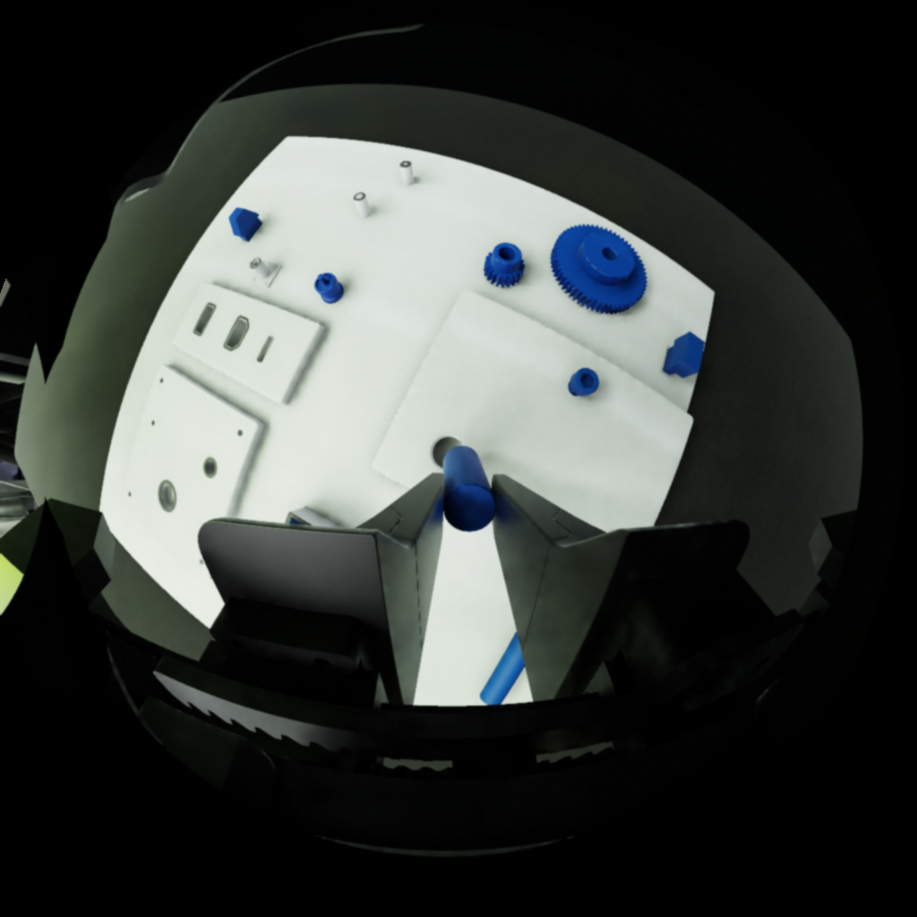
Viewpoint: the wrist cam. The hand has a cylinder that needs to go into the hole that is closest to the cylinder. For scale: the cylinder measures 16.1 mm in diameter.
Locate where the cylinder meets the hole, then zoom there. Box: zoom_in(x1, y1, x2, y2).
zoom_in(400, 380, 540, 520)
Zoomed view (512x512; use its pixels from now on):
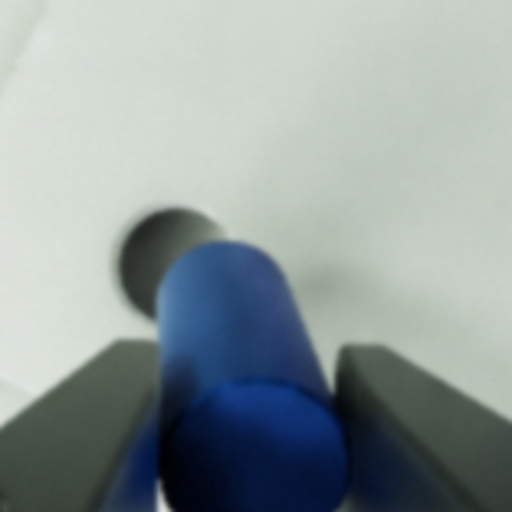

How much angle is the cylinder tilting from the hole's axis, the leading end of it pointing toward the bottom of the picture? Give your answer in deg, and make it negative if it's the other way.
-15

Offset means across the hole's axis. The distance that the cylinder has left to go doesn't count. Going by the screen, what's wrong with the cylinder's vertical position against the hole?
It's low

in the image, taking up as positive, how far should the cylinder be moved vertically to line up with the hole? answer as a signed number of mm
+5 mm

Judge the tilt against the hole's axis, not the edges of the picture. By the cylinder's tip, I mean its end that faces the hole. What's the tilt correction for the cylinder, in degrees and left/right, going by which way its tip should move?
2° right

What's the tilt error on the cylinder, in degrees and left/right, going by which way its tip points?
2° left
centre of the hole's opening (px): (175, 265)
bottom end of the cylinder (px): (224, 304)
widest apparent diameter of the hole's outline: 129 px
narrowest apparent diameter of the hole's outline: 126 px
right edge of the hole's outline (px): (239, 265)
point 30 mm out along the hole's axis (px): (167, 259)

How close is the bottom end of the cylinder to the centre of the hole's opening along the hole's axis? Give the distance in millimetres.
Can't tell exactly from nearly end-on: about 2 to 19 mm. A side view would settle it.
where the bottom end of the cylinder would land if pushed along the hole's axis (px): (222, 302)
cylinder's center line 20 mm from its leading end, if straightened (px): (226, 306)
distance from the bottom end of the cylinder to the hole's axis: 8 mm
